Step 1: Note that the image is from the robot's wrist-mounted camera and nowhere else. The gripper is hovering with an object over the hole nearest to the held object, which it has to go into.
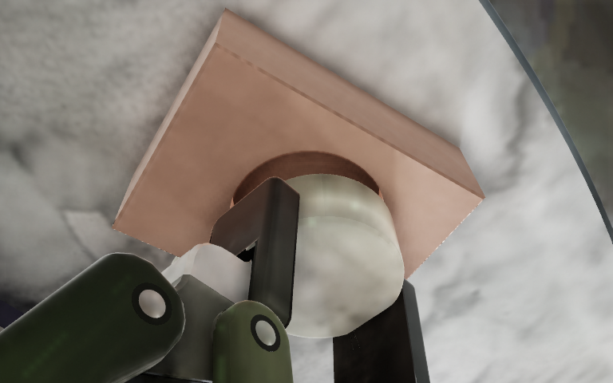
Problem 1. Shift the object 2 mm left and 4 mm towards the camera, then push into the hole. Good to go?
Yes. It's already straight, so go ahead.
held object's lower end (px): [318, 236]
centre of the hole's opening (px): [307, 218]
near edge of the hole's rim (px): [302, 150]
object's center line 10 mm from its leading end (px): [320, 264]
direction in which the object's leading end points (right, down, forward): [-0.04, -0.57, 0.82]
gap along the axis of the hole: 2 mm
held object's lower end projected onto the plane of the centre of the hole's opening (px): [317, 231]
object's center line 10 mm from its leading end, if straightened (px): [320, 264]
